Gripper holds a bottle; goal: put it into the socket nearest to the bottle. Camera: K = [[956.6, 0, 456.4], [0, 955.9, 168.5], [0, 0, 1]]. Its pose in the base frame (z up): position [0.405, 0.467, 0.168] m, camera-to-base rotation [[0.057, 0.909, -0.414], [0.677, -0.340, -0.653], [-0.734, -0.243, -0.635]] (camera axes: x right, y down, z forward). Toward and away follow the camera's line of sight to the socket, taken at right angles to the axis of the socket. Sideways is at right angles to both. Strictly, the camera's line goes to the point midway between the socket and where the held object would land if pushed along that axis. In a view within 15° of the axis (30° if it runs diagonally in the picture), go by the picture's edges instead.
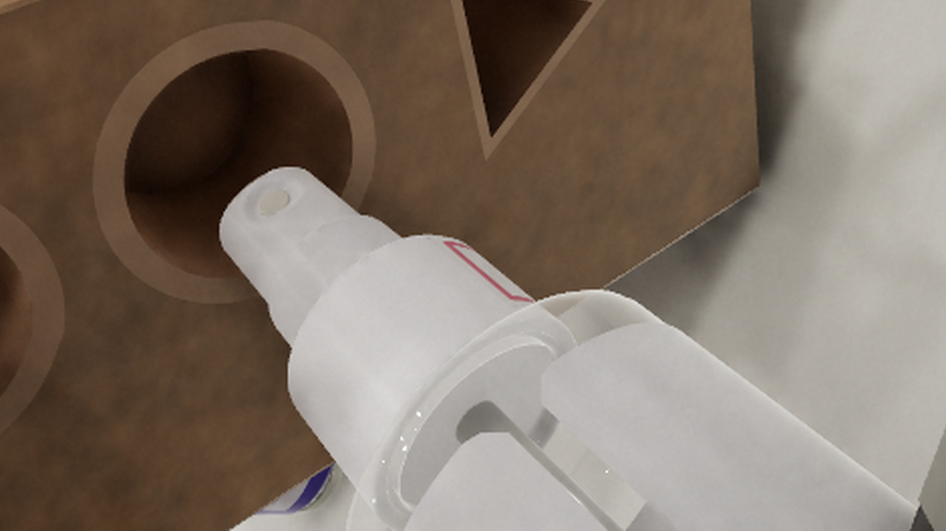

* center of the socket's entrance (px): (246, 167)
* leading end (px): (268, 212)
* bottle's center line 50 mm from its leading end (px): (519, 465)
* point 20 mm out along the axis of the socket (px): (314, 220)
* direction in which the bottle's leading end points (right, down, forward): [-0.61, -0.46, 0.64]
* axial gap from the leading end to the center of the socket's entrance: 0.004 m
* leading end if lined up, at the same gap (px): (259, 177)
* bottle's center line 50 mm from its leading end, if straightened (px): (496, 402)
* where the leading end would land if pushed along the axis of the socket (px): (255, 201)

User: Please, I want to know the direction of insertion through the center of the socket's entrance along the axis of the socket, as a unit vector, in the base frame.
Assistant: [-0.63, -0.78, 0.00]

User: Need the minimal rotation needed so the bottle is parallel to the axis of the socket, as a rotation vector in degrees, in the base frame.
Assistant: [7, -6, 8]

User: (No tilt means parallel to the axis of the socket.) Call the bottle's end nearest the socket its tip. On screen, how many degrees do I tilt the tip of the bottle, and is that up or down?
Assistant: 4.0°, down

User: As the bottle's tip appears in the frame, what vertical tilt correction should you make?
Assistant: Tip tilted down

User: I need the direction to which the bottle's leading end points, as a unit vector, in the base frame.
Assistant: [-0.72, -0.68, 0.15]

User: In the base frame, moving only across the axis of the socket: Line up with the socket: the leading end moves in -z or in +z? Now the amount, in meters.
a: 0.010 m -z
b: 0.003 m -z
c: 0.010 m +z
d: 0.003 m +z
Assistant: d

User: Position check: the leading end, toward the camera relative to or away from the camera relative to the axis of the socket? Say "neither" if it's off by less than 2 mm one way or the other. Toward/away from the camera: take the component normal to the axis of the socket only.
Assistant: away

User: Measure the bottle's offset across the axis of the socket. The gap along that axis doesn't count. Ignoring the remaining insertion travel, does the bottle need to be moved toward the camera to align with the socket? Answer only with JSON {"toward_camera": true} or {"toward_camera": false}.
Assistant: {"toward_camera": true}

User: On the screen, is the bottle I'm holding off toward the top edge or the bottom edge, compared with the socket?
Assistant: bottom

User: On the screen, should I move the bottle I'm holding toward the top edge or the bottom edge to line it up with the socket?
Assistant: top

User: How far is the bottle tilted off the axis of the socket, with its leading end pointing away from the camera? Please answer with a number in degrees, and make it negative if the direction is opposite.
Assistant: -11.0
